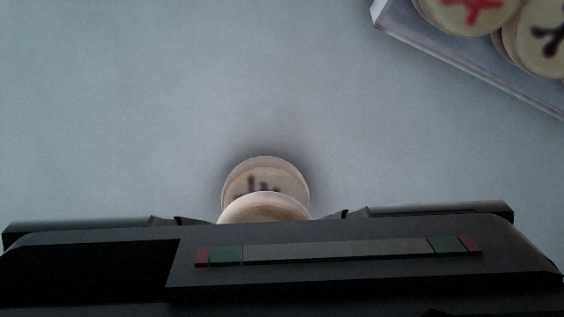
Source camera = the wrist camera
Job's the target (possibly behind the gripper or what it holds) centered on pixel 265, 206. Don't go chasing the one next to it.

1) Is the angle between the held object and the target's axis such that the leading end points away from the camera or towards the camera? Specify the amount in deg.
away, 1°
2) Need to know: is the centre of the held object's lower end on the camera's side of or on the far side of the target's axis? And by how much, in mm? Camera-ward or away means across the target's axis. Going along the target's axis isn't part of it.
camera's side, 3.9 mm
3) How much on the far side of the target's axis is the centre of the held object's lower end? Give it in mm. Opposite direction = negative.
-3.9
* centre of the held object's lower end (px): [265, 235]
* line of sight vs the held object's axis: 26°
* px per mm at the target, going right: 3.4
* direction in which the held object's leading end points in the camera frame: [-0.03, -0.33, 0.94]
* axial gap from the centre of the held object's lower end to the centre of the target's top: 26.4 mm
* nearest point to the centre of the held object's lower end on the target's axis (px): [267, 249]
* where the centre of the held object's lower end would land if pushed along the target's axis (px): [263, 194]
